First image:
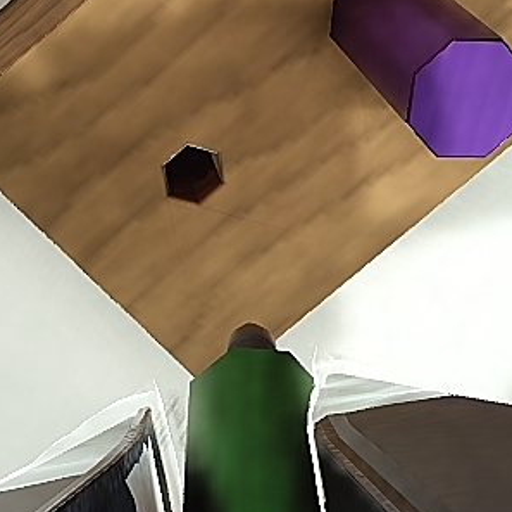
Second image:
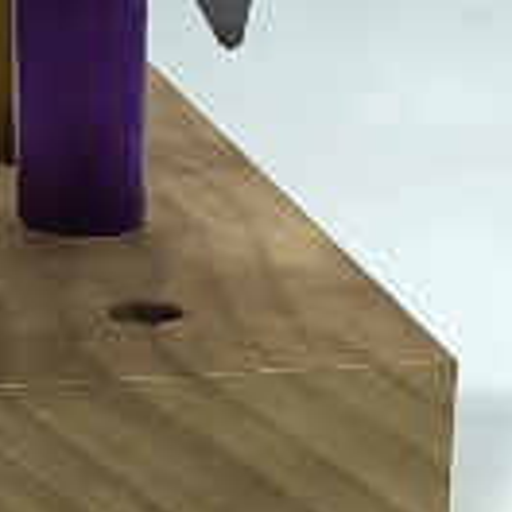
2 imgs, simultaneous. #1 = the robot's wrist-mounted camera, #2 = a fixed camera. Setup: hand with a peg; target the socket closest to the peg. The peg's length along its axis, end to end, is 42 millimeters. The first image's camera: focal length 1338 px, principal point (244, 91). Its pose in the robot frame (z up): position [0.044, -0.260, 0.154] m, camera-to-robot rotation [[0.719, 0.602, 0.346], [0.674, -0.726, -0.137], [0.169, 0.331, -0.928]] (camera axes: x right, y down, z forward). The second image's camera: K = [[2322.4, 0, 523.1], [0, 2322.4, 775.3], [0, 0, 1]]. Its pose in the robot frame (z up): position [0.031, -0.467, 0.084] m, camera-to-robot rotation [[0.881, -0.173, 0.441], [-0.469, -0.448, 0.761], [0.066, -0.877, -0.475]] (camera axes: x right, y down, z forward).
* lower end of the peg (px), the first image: (249, 330)
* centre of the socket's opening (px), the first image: (193, 175)
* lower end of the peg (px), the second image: (232, 47)
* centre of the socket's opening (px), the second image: (144, 310)
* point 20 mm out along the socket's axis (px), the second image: (141, 62)
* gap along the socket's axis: 21.6 mm
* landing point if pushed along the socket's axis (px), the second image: (230, 315)
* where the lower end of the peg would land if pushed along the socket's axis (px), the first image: (215, 230)

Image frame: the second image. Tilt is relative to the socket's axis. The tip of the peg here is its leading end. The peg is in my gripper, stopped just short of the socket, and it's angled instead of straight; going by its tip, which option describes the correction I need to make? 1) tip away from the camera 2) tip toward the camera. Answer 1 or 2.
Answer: 2

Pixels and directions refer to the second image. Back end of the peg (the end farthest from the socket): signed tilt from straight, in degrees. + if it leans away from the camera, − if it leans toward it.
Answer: -5°

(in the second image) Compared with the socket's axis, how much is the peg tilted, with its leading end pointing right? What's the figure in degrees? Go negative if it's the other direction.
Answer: 9

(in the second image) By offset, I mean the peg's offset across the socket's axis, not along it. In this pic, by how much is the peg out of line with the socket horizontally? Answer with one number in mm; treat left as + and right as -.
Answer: -7.0 mm

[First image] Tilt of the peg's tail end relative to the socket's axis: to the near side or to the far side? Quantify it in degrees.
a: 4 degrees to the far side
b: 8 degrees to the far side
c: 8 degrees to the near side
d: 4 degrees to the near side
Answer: c
